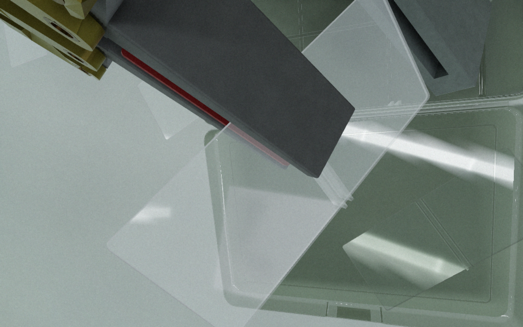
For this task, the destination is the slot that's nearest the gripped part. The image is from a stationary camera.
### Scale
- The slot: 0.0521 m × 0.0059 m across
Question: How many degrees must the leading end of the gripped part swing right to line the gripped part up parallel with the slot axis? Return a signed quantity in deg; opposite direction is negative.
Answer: -19

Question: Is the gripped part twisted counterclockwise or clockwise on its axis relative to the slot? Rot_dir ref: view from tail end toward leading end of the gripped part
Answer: Clockwise

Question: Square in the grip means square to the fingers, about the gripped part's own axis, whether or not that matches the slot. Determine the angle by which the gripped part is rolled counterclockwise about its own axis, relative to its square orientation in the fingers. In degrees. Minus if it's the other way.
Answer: -1

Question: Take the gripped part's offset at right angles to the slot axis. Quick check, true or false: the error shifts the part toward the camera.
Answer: True

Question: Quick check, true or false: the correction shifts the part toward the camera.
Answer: False
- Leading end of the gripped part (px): [404, 43]
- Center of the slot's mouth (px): [408, 33]
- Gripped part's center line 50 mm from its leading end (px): [318, 140]
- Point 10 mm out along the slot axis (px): [401, 53]
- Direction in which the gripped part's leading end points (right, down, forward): [0.66, -0.71, 0.25]
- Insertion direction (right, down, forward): [0.39, -0.87, 0.32]
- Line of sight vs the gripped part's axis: 44°
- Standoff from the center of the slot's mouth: 9 mm
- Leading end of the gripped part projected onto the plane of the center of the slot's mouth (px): [410, 25]
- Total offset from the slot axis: 4 mm
